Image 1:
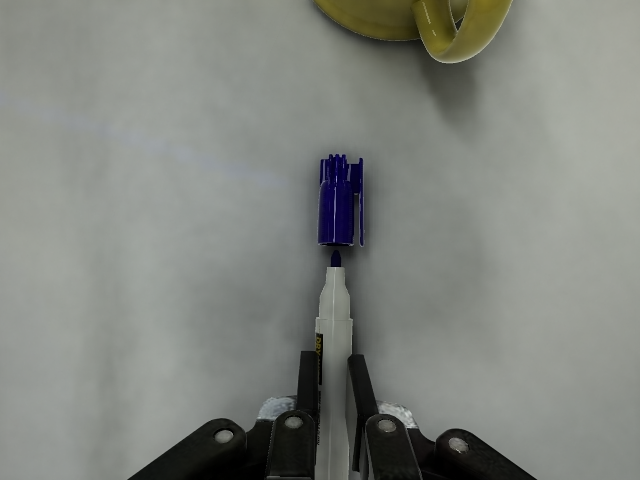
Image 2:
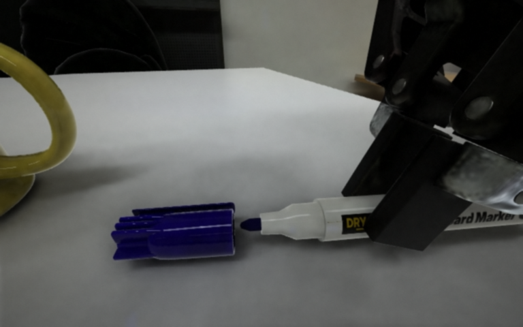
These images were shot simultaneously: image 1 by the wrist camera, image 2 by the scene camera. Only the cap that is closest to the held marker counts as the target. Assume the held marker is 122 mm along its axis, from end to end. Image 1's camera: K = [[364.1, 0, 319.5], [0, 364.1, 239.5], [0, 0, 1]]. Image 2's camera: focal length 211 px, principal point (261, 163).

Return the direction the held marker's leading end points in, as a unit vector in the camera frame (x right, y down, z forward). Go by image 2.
[-1.00, 0.05, -0.08]
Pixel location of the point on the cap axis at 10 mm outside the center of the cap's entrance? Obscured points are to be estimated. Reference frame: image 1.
(334, 268)
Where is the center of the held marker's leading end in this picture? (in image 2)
(239, 225)
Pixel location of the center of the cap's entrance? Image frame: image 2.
(233, 231)
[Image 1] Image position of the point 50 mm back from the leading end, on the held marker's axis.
(332, 372)
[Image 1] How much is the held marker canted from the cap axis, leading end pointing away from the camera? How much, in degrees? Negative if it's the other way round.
1
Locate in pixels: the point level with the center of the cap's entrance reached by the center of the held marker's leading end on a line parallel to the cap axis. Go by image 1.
(336, 244)
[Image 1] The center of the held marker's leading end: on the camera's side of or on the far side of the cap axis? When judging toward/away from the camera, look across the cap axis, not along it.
camera's side
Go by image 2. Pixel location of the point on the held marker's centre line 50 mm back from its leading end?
(373, 215)
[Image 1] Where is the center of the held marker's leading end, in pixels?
(336, 249)
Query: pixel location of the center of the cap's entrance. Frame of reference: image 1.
(335, 244)
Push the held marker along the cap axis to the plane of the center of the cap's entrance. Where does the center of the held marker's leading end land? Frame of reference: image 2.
(233, 226)
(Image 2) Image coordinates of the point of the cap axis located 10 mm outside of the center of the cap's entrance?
(261, 229)
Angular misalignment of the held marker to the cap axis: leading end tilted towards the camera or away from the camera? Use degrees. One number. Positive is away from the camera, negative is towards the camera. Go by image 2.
1
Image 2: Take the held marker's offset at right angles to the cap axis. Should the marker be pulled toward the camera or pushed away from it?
pushed
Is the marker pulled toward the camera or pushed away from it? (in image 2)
pulled
